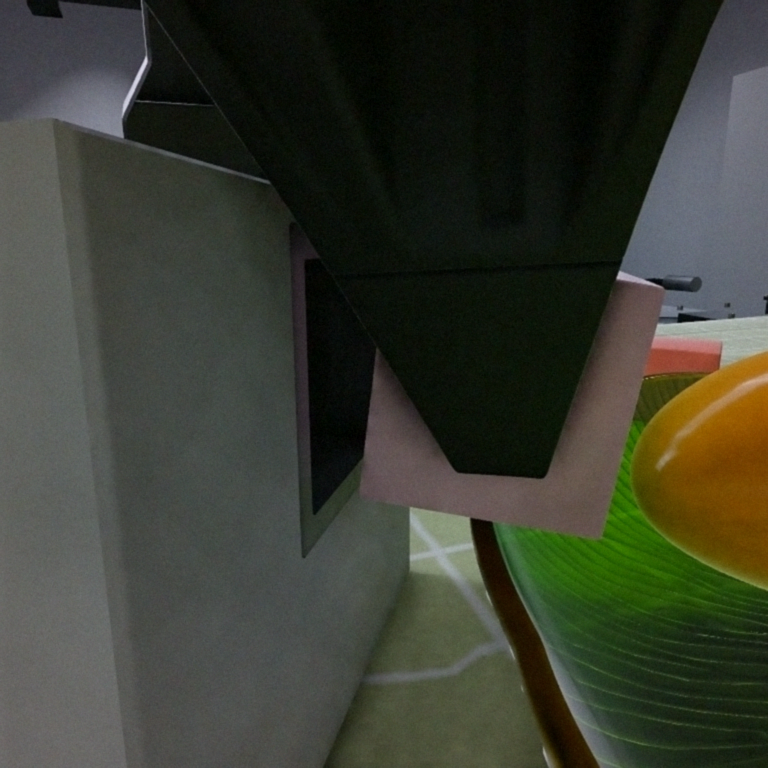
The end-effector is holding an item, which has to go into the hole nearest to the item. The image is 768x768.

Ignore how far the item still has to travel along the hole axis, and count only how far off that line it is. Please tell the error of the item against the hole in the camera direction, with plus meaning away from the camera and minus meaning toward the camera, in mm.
-1 mm
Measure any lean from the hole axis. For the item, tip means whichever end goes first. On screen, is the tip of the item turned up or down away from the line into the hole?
up
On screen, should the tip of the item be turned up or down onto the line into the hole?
down
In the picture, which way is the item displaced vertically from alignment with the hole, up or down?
Up
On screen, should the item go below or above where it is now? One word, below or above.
below
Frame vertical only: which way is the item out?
Toward the top
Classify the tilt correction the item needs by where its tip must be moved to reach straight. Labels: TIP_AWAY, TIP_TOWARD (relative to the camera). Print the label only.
TIP_AWAY
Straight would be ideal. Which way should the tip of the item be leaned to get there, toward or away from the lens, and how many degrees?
Away from the lens, 9°
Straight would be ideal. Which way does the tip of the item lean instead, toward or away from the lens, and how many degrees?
Toward the lens, 9°
